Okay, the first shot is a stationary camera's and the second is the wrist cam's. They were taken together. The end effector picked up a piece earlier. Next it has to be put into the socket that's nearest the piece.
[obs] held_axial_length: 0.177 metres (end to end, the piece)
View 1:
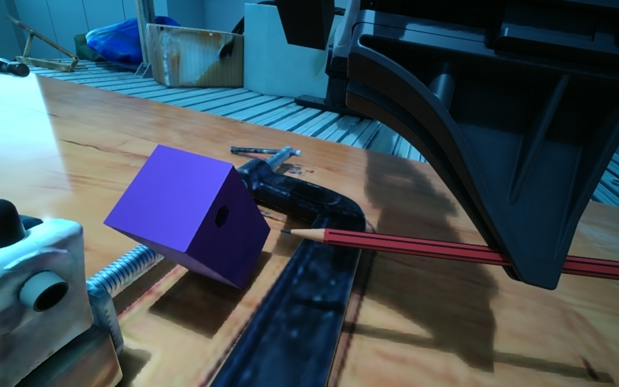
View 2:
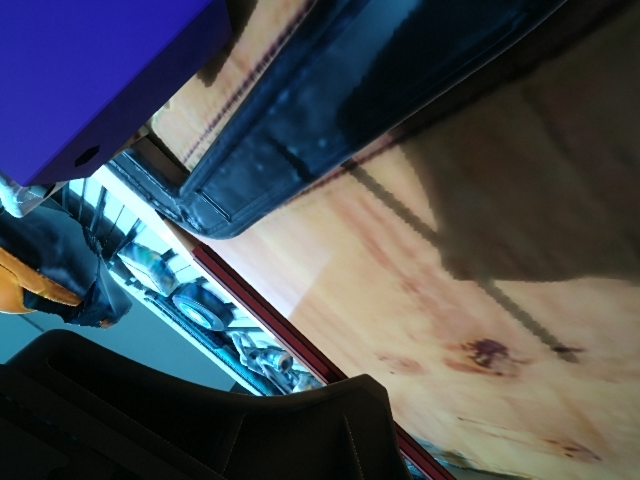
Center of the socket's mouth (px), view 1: (222, 216)
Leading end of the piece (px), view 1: (280, 230)
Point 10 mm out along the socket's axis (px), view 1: (241, 222)
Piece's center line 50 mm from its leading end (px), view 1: (393, 243)
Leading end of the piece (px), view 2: (155, 209)
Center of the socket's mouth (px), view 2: (87, 156)
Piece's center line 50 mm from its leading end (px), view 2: (256, 304)
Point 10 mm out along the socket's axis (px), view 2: (111, 177)
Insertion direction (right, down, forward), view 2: [-0.67, -0.69, -0.27]
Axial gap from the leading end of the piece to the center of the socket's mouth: 27.9 mm
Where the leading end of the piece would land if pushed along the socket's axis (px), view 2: (89, 150)
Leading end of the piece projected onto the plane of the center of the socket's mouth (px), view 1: (226, 214)

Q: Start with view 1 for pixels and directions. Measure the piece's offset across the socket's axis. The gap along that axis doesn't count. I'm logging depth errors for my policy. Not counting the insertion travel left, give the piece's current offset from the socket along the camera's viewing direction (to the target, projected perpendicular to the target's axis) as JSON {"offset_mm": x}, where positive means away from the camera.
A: {"offset_mm": 3.4}

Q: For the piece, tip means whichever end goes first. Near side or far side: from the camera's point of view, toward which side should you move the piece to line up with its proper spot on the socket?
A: Near side

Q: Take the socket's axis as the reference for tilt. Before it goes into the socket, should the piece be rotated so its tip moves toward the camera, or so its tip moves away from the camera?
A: It should be rotated so its tip moves away from the camera.

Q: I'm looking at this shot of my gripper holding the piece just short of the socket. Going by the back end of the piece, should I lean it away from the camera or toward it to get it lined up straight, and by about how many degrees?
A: Toward the camera, 5.7°

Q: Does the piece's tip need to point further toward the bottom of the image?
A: No

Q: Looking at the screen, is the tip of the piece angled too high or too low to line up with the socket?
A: Too low
